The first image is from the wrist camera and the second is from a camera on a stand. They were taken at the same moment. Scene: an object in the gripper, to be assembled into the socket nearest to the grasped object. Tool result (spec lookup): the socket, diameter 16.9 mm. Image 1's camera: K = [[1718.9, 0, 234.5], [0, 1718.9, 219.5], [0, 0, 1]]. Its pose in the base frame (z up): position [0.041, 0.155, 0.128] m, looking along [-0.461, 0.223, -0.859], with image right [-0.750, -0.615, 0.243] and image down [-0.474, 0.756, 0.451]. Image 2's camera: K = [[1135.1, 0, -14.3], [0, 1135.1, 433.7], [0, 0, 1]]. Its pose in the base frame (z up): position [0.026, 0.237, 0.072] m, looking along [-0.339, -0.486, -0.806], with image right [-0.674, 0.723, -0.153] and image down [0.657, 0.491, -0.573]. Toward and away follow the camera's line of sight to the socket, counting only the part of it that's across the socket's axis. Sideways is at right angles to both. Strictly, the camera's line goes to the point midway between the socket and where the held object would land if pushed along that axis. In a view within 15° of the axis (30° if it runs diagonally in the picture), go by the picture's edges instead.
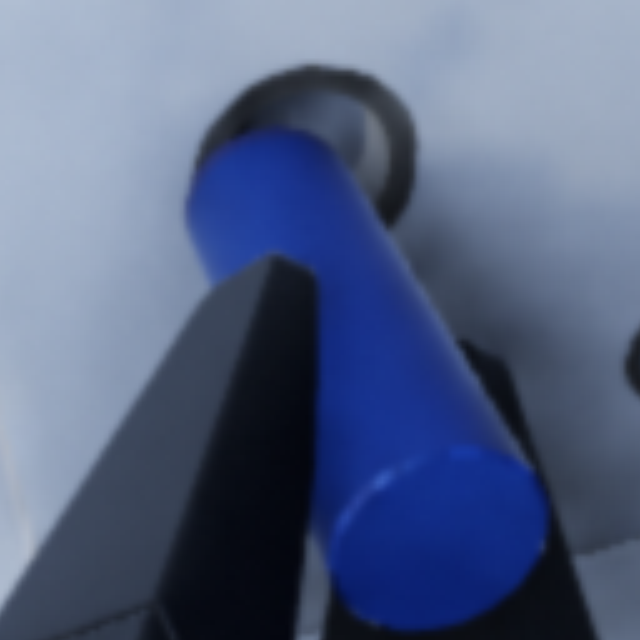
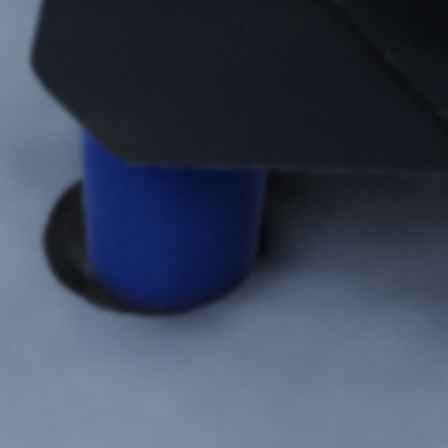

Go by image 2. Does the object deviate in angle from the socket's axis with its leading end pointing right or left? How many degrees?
left, 2°
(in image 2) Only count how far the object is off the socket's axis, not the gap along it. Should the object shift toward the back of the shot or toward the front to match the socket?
Toward the back
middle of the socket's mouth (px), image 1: (305, 175)
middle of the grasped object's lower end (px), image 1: (267, 202)
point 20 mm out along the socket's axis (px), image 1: (372, 278)
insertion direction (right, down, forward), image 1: [-0.24, -0.45, 0.86]
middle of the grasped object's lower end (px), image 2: (171, 250)
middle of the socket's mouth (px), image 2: (154, 231)
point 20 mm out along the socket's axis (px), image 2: (146, 63)
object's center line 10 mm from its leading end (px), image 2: (173, 172)
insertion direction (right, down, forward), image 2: [0.15, 0.57, 0.81]
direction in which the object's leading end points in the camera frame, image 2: [0.12, 0.56, 0.82]
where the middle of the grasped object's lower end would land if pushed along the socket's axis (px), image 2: (171, 260)
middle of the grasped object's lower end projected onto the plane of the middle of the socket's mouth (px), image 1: (264, 196)
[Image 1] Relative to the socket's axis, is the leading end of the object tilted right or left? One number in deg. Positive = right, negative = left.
2
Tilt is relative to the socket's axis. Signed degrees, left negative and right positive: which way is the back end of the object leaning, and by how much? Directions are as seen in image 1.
-2°
